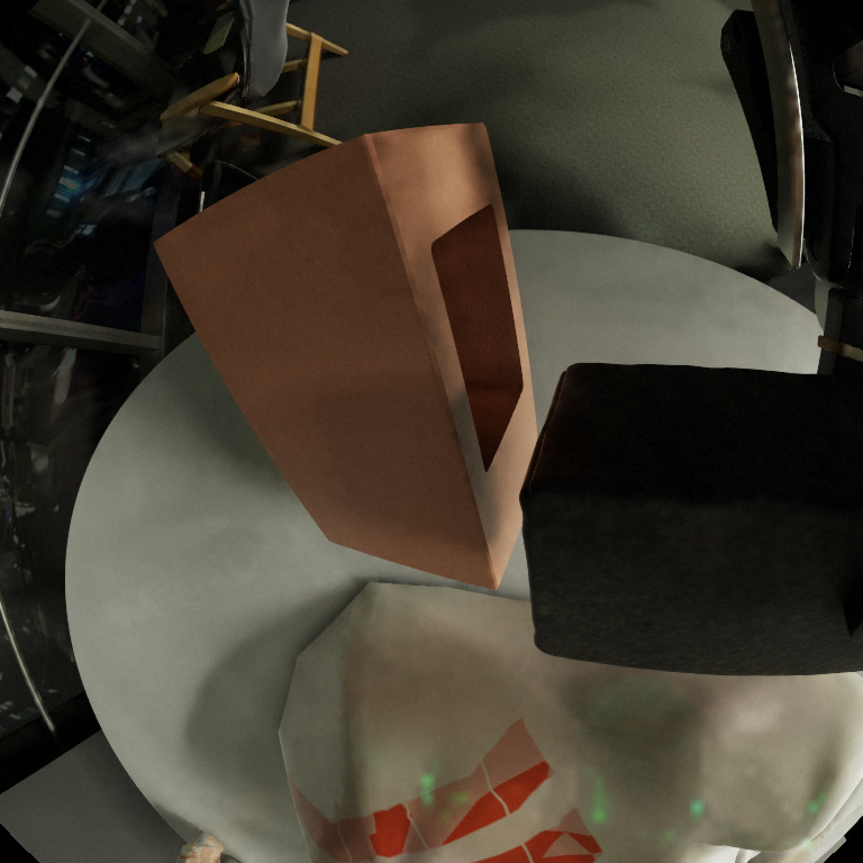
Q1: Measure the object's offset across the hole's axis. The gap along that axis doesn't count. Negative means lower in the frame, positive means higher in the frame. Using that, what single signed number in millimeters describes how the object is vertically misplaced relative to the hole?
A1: -34.5 mm
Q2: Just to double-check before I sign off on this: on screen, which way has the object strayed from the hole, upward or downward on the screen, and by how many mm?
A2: Downward, 34.5 mm
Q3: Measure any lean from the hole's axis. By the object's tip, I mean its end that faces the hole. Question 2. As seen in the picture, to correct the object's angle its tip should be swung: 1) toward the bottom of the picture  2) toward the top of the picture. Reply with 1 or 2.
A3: 2
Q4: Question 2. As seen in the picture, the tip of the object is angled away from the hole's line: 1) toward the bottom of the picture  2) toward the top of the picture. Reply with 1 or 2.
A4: 1
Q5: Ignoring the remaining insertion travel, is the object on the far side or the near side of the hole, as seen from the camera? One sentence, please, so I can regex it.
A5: It is on the near side.
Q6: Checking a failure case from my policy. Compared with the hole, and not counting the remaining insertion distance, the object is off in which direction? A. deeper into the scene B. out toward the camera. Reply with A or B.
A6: B
